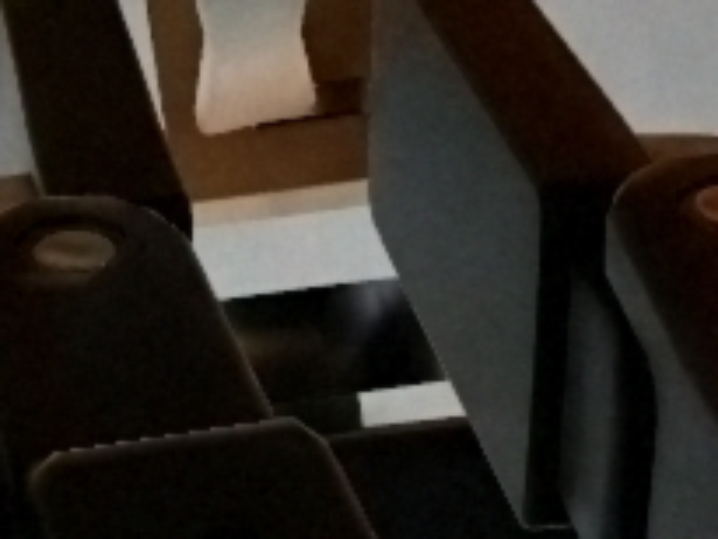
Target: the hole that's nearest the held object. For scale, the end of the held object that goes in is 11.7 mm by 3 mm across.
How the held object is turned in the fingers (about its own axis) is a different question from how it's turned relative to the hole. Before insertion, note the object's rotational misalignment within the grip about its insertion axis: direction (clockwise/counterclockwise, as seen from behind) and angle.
Counterclockwise, 11°
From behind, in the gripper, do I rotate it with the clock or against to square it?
with
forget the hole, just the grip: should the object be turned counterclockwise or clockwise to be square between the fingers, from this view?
clockwise
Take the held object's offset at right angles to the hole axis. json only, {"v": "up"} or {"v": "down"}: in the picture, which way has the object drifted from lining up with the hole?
{"v": "down"}
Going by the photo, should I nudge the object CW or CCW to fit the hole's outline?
Nudge it 8° CW.
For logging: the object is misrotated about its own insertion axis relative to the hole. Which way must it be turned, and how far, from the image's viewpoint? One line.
clockwise 8 degrees
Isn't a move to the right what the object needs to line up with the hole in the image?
Yes
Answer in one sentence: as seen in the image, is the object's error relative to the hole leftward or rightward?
Its error is leftward.
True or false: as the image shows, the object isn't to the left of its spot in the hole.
False
